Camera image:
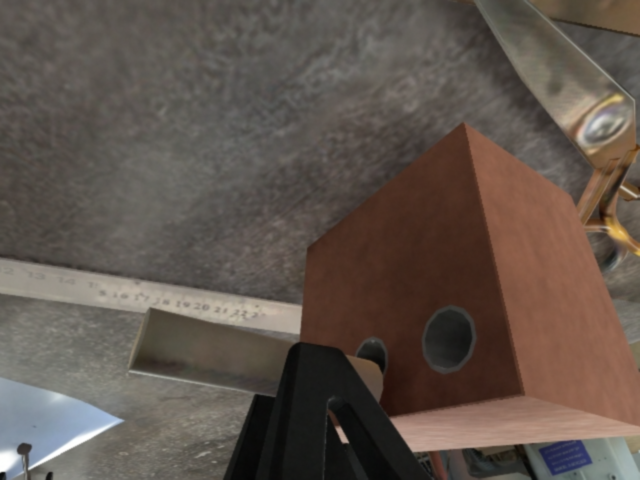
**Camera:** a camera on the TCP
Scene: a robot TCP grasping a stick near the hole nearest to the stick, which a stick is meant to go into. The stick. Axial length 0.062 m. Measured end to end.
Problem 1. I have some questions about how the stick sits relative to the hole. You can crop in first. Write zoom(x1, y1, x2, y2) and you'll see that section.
zoom(230, 210, 500, 480)
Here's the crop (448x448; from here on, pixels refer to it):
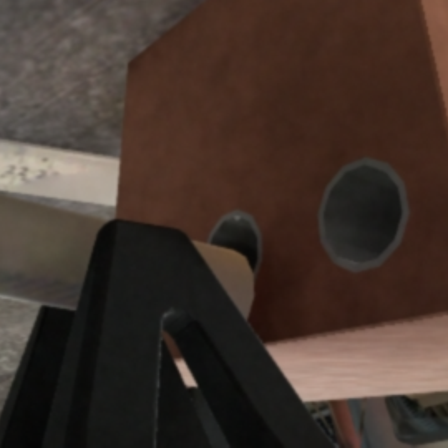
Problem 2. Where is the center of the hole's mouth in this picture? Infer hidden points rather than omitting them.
(230, 257)
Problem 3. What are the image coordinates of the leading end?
(228, 292)
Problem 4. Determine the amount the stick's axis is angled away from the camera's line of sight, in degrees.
53 degrees
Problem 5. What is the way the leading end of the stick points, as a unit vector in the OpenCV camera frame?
[0.85, 0.32, 0.43]
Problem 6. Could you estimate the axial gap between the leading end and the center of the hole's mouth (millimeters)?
3 mm
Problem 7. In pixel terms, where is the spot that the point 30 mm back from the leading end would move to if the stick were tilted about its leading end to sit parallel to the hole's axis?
(71, 257)
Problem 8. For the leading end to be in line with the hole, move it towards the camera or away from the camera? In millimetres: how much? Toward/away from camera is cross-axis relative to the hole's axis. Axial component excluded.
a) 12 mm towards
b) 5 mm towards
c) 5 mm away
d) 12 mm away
c
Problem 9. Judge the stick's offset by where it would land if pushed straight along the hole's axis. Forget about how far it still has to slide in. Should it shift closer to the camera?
No
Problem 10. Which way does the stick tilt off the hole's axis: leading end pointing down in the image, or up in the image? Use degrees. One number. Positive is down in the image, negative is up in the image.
-1
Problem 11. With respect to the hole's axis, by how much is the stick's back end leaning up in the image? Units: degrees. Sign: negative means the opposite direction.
-1
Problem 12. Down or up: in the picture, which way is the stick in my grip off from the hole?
down
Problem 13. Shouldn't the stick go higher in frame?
Yes
